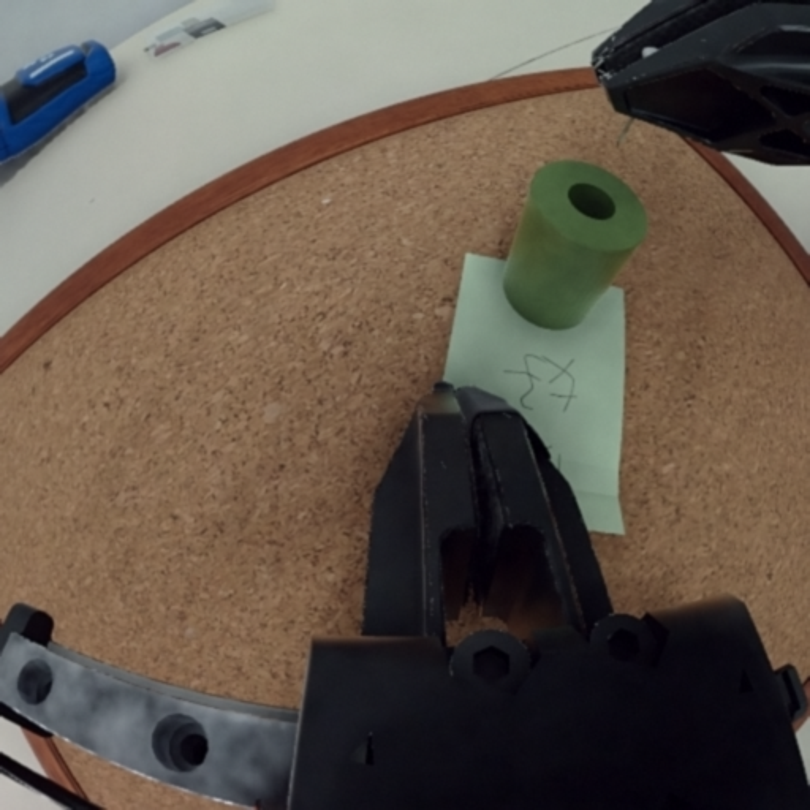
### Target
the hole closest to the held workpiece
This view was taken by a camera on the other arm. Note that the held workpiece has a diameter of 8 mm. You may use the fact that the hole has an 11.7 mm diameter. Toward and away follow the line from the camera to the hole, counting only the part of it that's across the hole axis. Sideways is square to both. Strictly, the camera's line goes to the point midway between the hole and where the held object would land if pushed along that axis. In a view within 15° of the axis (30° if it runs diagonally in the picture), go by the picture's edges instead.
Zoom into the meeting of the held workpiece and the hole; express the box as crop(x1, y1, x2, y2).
crop(510, 80, 700, 270)
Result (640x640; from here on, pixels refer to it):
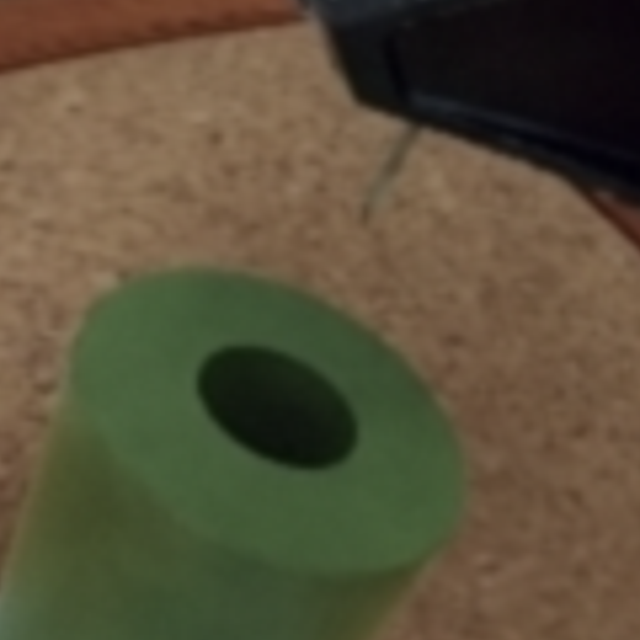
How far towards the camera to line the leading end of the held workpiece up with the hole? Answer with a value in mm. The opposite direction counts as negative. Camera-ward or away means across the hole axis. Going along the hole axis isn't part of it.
+1
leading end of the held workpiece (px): (360, 224)
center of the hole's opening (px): (278, 405)
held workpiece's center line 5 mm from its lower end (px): (391, 167)
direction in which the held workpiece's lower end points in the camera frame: [0.02, 0.19, 0.98]
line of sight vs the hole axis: 51 degrees
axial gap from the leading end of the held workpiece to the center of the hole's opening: 16 mm
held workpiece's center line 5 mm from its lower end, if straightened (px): (388, 162)
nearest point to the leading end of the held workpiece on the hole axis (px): (359, 231)
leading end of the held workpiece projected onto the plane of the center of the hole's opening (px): (279, 397)
